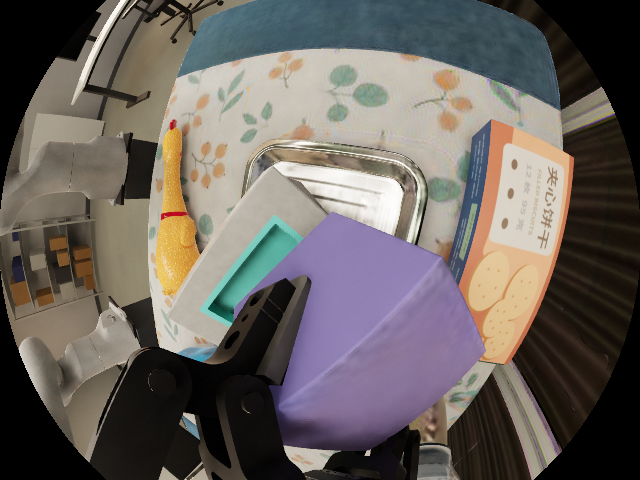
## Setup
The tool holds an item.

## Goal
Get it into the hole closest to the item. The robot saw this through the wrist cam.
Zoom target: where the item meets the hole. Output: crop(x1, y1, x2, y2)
crop(110, 90, 490, 470)
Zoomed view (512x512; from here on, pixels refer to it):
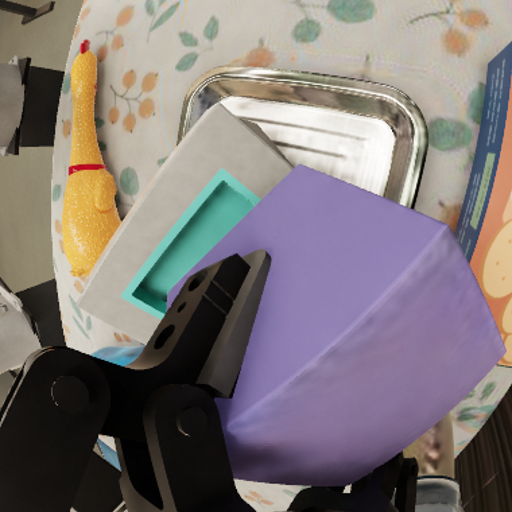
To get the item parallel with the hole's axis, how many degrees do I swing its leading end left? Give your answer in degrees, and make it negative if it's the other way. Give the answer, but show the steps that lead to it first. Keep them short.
Leading end at [292, 281]
50 mm back along its center line: [351, 366]
If it were straight, that would be at [367, 355]
The difference has a component of 14.8 px left
At about 3.19 px/mm, that's 14.8 / 3.19 = 4.6 mm
Its rear end leans asin(4.6 / 50) = 5° that way, so its leading end points right
Answer: 5
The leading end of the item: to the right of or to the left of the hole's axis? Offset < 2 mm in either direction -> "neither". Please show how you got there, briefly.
Leading end at [292, 281], hole at [232, 278]
Gap along the axis ≈ 31.2 mm
Pushed straight in, it lands at [266, 254]
Its miss has a component of 35.2 px right
Scale that way ≈ 1.97 px/mm
Offset = 35.2 / 1.97 = 17.9 mm
Answer: Right
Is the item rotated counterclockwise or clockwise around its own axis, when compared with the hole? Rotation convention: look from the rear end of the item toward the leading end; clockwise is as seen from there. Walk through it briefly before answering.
Across its leading end, its midline runs from [236, 336] to [351, 219]
Matched to the hole, that would run from [240, 339] to [347, 216]
So it's rolled about 4° clockwise
Answer: Clockwise
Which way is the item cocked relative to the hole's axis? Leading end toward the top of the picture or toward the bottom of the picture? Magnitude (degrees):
Up, 3°
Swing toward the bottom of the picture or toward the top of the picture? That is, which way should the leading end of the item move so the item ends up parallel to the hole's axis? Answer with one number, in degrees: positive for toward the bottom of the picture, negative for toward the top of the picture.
3
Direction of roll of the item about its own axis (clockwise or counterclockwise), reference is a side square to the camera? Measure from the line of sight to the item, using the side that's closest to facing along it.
Counterclockwise
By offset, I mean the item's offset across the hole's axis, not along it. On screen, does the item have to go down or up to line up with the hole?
Down
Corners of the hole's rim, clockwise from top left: [217, 175], [323, 258], [246, 353], [131, 295]
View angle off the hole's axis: 29°
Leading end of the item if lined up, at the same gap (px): [251, 311]
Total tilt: 6°
